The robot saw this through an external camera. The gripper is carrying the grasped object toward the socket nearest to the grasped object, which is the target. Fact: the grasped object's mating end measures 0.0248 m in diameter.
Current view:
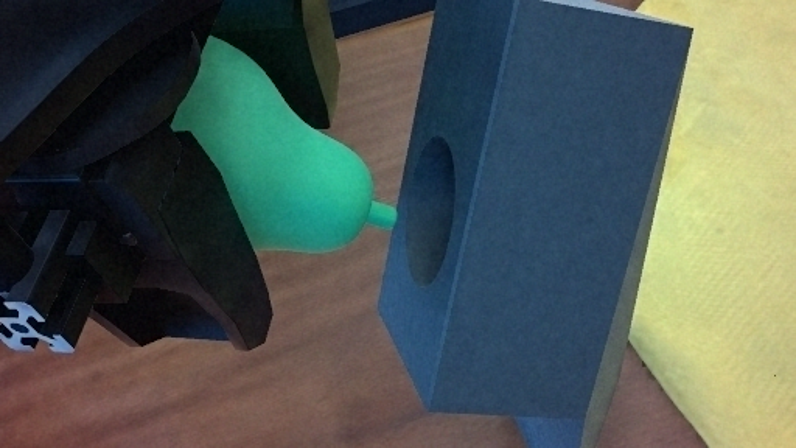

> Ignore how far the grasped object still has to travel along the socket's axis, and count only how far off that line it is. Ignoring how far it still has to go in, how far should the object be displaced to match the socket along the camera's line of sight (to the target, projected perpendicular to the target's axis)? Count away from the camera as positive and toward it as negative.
-11.1 mm

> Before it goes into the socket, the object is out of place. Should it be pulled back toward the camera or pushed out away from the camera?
Pulled back

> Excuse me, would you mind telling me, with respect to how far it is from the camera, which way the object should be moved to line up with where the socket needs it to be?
Nearer the camera

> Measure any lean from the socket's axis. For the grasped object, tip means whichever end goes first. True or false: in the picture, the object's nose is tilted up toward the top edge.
False

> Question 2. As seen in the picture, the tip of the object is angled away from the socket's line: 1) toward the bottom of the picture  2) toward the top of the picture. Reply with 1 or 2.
1

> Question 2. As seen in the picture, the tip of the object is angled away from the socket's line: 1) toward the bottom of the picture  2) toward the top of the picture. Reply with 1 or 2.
1

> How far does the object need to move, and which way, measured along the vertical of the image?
2.2 mm toward the top

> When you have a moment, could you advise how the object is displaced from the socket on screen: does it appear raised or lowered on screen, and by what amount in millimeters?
Lowered, 2.2 mm

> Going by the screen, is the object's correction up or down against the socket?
The correction is up on the screen.

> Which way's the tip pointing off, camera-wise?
Away from the camera.

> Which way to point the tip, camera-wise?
Toward the camera.
